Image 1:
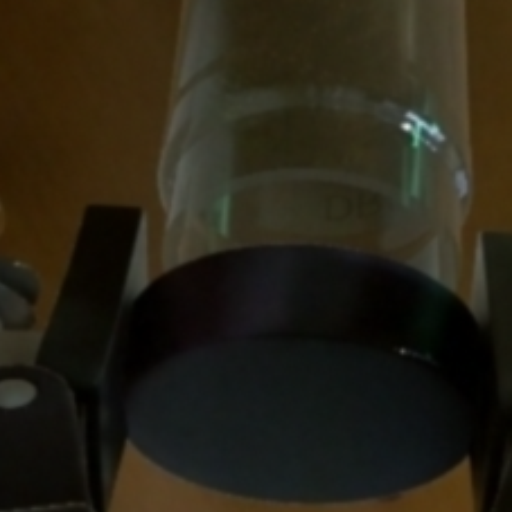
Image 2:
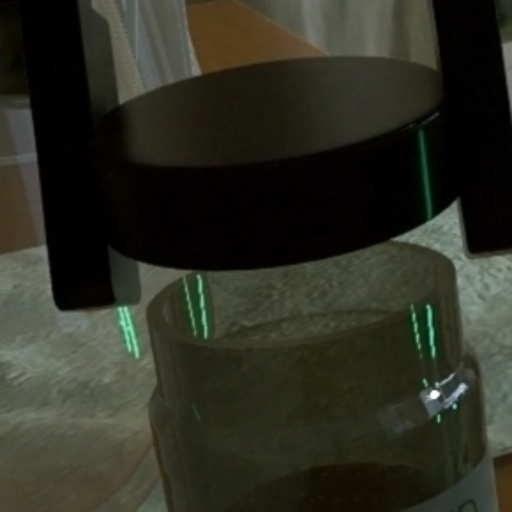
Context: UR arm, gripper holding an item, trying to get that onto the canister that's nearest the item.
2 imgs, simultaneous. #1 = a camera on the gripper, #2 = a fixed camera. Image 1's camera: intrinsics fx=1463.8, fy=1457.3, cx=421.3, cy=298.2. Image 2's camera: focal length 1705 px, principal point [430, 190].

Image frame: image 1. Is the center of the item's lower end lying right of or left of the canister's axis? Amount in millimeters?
0.4 mm left

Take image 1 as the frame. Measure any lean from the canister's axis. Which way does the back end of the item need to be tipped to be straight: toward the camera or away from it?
The back end needs to be tipped toward the camera.

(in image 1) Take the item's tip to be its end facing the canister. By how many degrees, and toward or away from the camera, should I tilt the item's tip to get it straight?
3 degrees, away from the camera.

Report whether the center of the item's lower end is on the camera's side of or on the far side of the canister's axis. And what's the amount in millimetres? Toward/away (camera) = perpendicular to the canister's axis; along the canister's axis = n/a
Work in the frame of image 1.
0.6 mm to the far side
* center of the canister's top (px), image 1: [312, 267]
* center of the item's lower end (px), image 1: [305, 343]
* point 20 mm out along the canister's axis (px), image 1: [305, 397]
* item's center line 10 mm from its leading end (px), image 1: [300, 414]
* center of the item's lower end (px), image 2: [284, 200]
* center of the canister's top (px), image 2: [301, 289]
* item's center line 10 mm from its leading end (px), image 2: [272, 122]
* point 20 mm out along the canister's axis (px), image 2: [279, 133]
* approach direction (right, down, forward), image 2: [0.11, 0.95, 0.28]
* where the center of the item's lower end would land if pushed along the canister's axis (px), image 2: [298, 291]
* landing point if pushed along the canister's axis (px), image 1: [308, 269]

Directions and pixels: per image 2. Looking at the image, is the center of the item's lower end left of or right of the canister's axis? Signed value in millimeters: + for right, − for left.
-0.5

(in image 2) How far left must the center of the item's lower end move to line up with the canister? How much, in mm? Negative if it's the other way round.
-0.5
